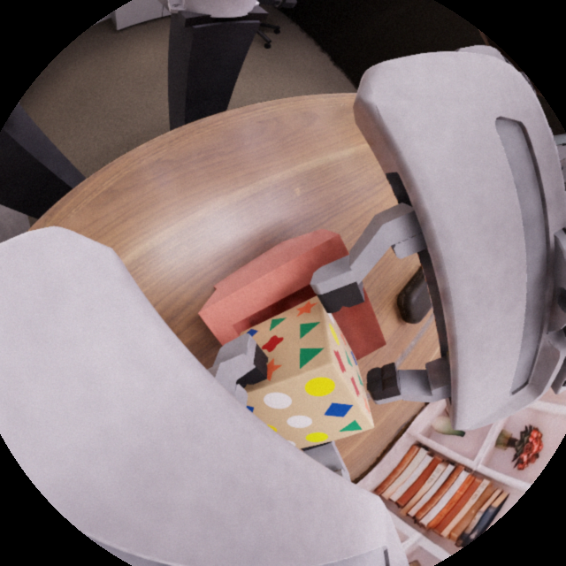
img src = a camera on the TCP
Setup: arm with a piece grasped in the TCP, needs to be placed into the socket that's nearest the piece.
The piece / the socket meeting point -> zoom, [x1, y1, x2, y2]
[190, 290, 420, 520]
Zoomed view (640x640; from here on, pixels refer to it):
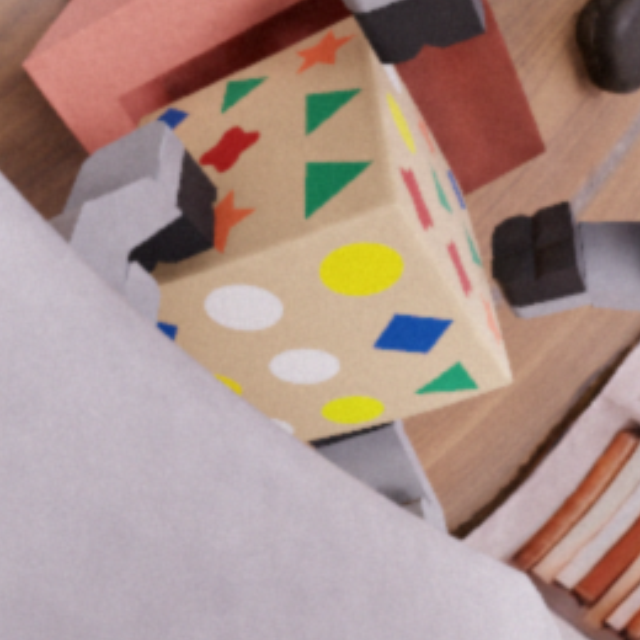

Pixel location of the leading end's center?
[307, 158]

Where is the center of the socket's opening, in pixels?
[287, 139]

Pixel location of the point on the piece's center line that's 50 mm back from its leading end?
[305, 336]

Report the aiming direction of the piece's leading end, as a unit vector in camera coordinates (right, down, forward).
[0.07, -0.38, 0.92]

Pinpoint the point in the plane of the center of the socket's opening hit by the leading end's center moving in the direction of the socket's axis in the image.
[305, 147]

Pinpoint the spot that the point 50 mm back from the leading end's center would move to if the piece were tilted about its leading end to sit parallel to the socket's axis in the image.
[333, 321]

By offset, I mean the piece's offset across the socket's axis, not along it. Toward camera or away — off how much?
3.2 mm away from the camera.

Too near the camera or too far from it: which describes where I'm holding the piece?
Too far from it.

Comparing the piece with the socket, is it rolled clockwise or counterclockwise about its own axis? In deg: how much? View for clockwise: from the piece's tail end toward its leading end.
counterclockwise, 1°

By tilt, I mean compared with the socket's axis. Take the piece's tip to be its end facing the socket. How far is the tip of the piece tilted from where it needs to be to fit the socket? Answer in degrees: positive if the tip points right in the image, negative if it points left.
+6°

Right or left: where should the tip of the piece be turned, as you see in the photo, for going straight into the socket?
left

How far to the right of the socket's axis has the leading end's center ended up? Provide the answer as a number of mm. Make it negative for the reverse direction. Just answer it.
4.0

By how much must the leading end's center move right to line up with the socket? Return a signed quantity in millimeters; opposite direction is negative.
-4.0

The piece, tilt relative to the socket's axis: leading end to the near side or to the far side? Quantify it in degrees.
near side, 4°

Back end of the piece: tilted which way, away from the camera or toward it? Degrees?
Away from the camera, 4°
